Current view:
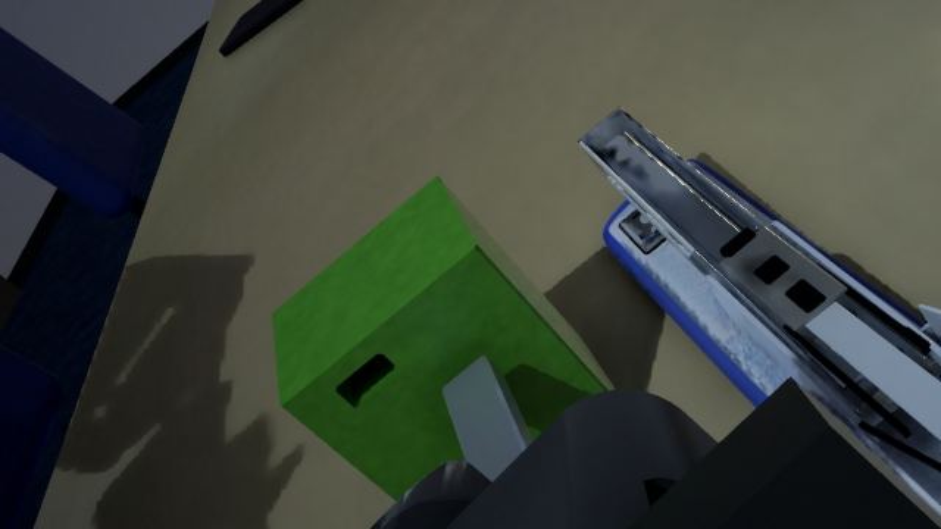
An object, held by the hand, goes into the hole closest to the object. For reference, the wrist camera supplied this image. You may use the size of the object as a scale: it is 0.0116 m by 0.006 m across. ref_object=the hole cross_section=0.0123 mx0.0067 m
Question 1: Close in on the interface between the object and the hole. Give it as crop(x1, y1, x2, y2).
crop(100, 79, 550, 529)
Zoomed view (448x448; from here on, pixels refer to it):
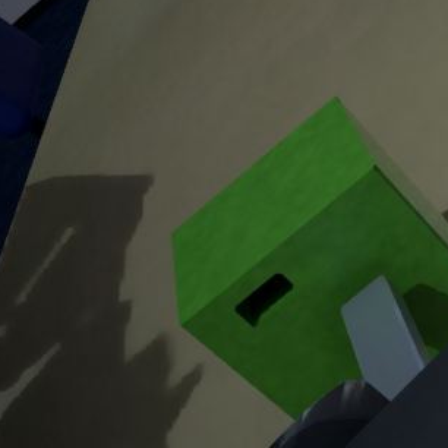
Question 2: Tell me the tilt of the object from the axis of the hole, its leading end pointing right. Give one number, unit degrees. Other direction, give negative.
+1
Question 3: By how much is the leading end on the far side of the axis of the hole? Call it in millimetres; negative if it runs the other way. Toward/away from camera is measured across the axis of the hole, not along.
+5
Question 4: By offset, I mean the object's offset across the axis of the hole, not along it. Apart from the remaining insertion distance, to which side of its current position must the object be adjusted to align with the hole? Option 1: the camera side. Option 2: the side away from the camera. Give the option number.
1
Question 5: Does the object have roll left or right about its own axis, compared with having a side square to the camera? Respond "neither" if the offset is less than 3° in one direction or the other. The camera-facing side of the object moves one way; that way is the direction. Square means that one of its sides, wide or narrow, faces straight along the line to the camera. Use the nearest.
left
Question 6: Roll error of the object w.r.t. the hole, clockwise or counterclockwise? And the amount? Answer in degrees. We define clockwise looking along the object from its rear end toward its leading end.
counterclockwise, 1°
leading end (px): (369, 300)
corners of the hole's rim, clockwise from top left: (232, 308), (278, 270), (300, 290), (254, 328)
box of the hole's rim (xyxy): [232, 270, 300, 328]
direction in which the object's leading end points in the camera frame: [-0.22, -0.44, 0.87]
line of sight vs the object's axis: 36°
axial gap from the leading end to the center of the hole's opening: 5 mm
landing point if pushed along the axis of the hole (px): (364, 287)
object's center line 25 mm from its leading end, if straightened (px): (401, 375)
